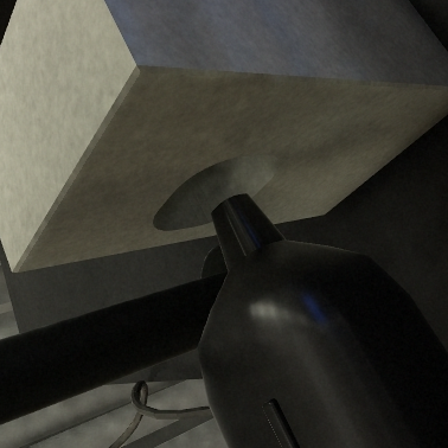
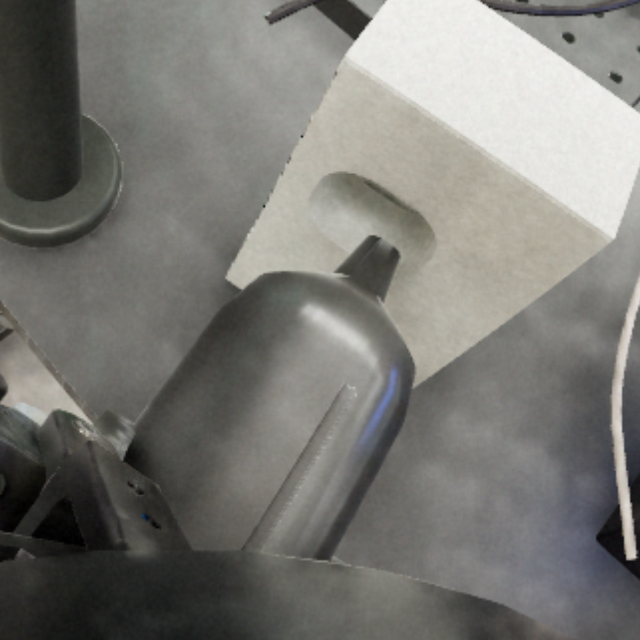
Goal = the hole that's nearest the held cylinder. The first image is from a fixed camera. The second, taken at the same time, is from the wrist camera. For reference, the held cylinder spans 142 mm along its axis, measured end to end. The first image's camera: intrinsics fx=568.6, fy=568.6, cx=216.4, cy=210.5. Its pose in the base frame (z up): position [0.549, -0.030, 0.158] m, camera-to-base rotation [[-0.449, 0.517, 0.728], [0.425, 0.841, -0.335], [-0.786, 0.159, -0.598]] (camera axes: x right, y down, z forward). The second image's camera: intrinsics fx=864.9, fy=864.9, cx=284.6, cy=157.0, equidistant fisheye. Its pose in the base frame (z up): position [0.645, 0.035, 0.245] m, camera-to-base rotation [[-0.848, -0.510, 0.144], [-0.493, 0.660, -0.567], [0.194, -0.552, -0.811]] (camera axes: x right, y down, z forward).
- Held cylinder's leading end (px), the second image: (381, 250)
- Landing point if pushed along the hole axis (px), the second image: (391, 232)
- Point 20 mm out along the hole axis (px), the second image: (331, 288)
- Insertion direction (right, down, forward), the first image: [-0.43, -0.84, 0.34]
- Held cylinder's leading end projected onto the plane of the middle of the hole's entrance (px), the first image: (219, 184)
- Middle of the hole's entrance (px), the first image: (216, 194)
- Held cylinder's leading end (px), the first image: (229, 205)
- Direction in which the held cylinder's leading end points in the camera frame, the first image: [-0.44, -0.84, 0.32]

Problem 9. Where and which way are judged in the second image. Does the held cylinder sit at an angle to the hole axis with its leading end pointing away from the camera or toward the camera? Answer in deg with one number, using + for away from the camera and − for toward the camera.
-1

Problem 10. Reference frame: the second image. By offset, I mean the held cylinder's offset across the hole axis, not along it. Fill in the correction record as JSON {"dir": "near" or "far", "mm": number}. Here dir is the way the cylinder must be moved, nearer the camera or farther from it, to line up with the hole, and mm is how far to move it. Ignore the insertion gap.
{"dir": "far", "mm": 2.3}

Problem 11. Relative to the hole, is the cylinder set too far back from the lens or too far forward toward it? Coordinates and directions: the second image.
Too far forward toward the lens, 2.3 mm.
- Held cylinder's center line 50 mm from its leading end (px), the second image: (271, 426)
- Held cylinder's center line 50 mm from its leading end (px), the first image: (339, 409)
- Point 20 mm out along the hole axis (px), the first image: (253, 266)

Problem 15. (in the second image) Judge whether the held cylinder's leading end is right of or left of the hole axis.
Right

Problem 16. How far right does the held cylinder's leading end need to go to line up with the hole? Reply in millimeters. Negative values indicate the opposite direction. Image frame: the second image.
-5.1
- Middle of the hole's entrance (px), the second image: (370, 225)
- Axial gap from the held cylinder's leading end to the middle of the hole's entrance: 5.8 mm
